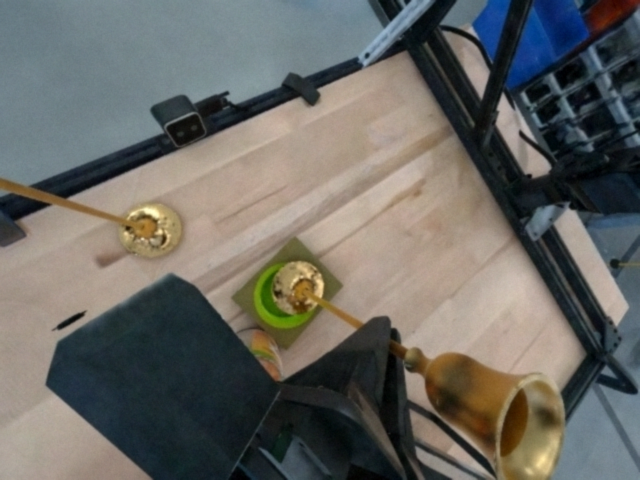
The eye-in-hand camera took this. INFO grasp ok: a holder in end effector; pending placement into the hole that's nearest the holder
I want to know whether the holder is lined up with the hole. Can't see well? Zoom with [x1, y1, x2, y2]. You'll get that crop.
[190, 170, 480, 460]
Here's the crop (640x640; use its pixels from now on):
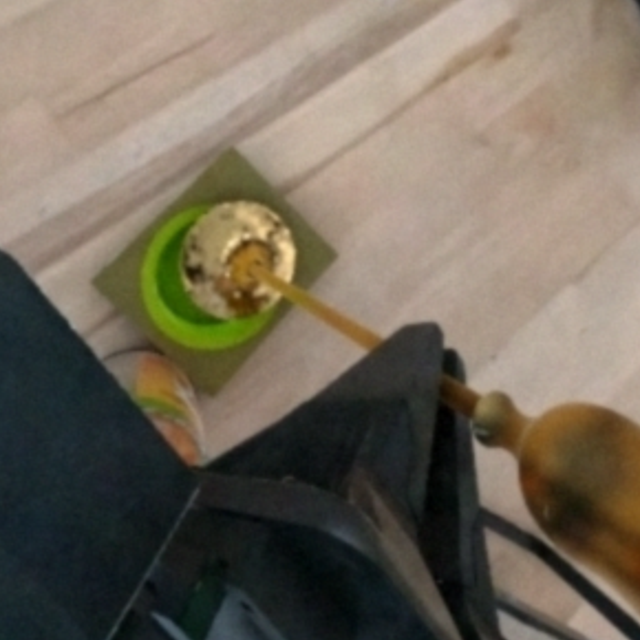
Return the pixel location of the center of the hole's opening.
(215, 275)
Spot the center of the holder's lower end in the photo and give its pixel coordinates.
(238, 259)
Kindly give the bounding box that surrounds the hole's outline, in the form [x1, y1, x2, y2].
[154, 216, 273, 336]
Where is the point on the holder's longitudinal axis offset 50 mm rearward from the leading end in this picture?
(266, 276)
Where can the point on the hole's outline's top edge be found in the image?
(216, 216)
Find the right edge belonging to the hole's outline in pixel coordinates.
(273, 273)
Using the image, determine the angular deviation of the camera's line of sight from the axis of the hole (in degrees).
10.4 degrees
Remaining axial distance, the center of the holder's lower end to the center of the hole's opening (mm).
Unclear when looking along the axis: about 0 to 26 mm. A look from the side would help.
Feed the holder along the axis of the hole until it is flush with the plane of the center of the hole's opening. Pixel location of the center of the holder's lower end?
(237, 258)
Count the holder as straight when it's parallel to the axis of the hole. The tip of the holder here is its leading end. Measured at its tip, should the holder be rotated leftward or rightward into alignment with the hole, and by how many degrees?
Rightward, 6.3°
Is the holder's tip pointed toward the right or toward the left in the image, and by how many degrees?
Toward the left, 6.3°
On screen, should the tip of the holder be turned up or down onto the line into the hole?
down
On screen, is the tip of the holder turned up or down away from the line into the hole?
up
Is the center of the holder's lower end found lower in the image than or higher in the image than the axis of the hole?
higher
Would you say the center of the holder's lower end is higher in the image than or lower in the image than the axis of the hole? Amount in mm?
higher, 9.6 mm
